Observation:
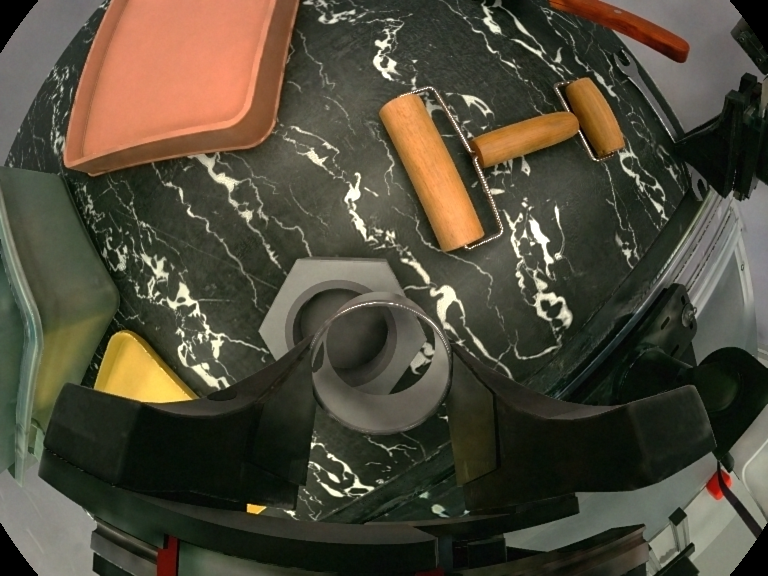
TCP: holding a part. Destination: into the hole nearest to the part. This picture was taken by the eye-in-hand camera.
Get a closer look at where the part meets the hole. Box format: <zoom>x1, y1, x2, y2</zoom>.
<zoom>230, 190, 530, 490</zoom>
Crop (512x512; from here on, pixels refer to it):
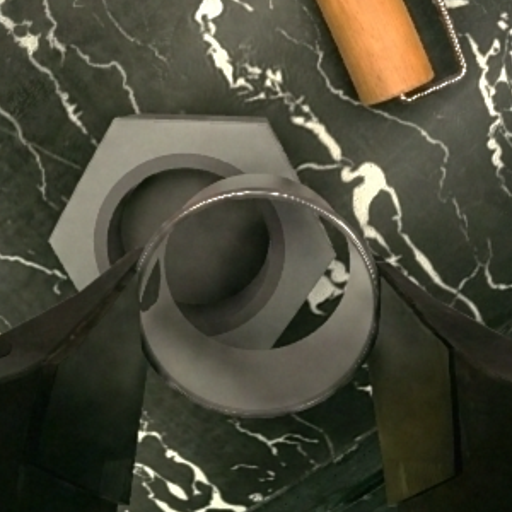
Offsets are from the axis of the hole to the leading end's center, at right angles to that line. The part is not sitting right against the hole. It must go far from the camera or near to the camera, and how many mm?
Far from the camera, by 10 mm.
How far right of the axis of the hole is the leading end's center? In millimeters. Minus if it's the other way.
23
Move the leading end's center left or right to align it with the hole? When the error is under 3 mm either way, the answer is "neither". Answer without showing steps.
left
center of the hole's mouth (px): (187, 250)
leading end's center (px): (257, 267)
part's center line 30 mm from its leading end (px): (256, 306)
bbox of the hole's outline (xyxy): [106, 167, 270, 326]
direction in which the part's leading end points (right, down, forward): [-0.01, -0.14, 0.99]
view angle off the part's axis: 19°
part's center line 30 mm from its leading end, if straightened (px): (255, 307)
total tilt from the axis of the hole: 0°
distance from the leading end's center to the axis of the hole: 25 mm
